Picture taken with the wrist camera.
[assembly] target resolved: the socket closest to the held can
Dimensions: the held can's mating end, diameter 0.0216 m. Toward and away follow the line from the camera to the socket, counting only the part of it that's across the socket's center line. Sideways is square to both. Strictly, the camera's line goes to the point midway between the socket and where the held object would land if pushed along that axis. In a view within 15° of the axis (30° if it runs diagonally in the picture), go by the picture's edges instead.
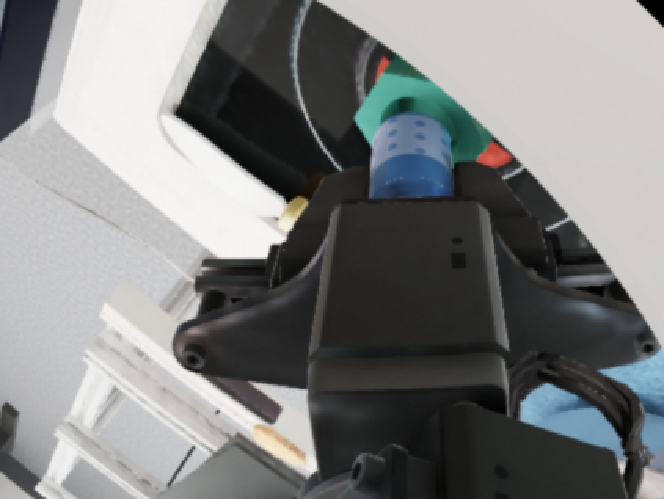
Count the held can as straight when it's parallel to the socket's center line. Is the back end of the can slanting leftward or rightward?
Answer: It slants rightward.
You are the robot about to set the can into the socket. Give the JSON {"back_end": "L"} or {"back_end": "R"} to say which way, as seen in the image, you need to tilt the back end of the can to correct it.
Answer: {"back_end": "L"}
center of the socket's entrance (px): (418, 132)
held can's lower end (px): (411, 142)
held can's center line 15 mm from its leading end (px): (411, 175)
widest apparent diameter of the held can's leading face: 77 px
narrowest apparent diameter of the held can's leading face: 62 px
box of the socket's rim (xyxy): [380, 96, 457, 166]
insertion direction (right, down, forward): [0.33, -0.52, 0.79]
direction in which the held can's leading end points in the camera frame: [-0.04, -0.56, 0.83]
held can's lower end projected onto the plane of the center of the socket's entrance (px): (417, 133)
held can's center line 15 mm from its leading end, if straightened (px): (390, 173)
